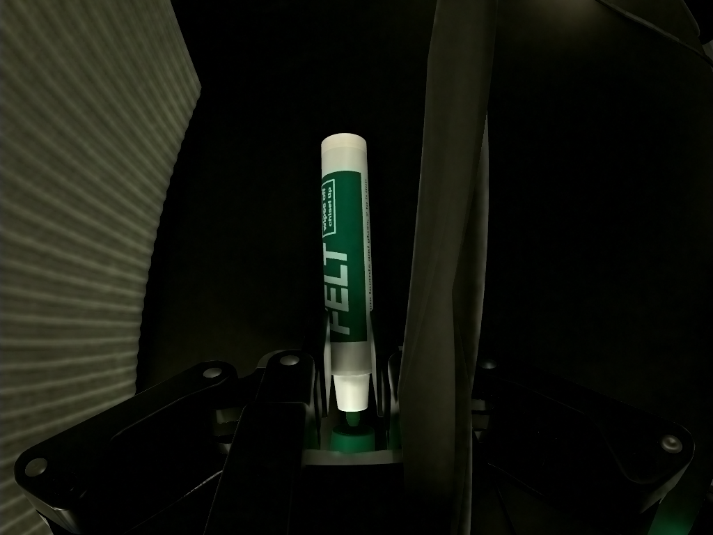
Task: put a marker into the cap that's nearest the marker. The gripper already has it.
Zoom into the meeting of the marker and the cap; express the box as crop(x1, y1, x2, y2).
crop(260, 310, 410, 460)
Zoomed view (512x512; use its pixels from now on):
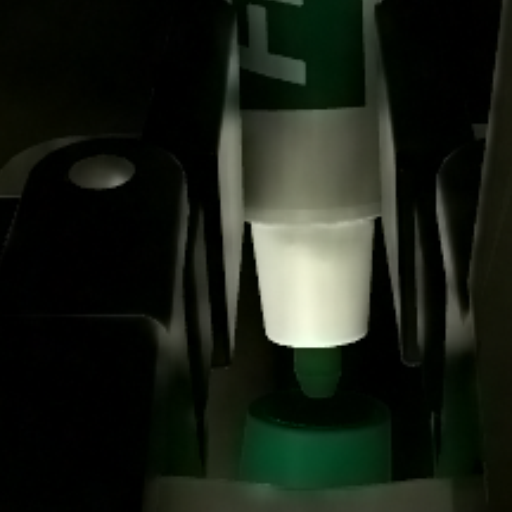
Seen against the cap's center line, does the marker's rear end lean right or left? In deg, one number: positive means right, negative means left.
-4.6
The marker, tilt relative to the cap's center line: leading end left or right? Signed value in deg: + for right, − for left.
4.6
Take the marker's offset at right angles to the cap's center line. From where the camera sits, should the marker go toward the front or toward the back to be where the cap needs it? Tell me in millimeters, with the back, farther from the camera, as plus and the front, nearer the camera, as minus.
+2.0 mm
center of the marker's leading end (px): (319, 395)
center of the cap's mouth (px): (320, 407)
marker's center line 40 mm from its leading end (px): (305, 35)
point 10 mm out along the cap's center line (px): (323, 323)
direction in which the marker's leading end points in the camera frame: [0.04, 0.99, -0.15]
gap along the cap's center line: 2.1 mm
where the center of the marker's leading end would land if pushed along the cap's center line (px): (318, 413)
